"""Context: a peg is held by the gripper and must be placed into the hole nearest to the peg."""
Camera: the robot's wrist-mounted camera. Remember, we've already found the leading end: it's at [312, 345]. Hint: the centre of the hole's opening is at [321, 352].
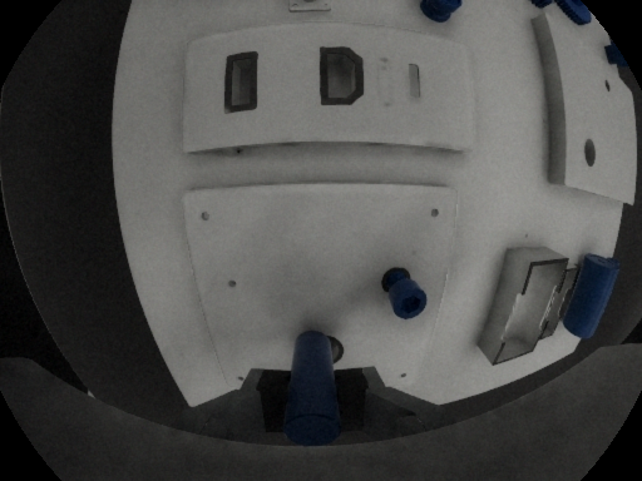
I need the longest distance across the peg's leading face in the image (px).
36
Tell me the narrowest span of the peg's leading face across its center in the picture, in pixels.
30
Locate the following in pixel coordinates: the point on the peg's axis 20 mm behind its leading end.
[312, 372]
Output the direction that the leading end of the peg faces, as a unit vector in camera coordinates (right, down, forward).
[-0.03, -0.12, 0.99]
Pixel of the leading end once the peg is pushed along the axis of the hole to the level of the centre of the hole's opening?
[312, 339]
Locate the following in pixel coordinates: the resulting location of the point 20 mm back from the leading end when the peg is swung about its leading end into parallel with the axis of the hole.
[311, 378]
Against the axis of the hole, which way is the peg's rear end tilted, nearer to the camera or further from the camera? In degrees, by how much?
10.6 degrees nearer
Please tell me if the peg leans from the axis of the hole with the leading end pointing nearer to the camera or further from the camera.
Further
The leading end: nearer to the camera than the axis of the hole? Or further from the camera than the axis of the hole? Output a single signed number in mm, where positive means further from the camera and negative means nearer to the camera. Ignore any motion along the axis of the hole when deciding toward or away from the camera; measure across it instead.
-8.2
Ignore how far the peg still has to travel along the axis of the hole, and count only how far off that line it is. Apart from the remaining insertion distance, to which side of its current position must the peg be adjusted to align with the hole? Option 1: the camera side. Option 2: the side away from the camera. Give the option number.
2
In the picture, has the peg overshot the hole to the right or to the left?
It has overshot to the left.
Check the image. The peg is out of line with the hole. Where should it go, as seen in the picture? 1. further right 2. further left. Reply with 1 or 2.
1
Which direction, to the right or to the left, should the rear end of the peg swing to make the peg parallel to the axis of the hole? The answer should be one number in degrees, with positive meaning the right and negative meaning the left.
-0.9
